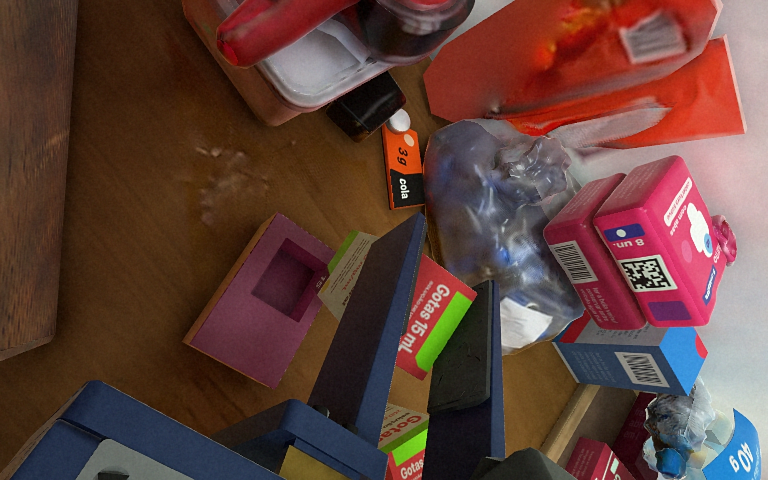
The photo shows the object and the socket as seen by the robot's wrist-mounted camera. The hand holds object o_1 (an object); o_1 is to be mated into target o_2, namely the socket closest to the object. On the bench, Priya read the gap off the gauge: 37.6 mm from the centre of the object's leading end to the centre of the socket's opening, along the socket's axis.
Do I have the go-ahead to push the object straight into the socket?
Not yet. Swing the object's rear end 13 degrees up in the image and 14 degrees away from the camera, pivoting on its leading end. Move the object 6 mm up in the image and 23 mm toward the camera. Then guide it straight in.
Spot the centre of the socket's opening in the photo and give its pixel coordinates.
x=292, y=279
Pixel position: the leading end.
x=356, y=274
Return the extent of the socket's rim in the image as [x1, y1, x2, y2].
[250, 237, 330, 323]
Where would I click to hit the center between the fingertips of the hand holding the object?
x=435, y=266
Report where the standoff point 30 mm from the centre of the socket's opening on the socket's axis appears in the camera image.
x=309, y=274
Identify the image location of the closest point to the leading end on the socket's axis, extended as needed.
x=314, y=273
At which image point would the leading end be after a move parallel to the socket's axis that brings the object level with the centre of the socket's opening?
x=329, y=280
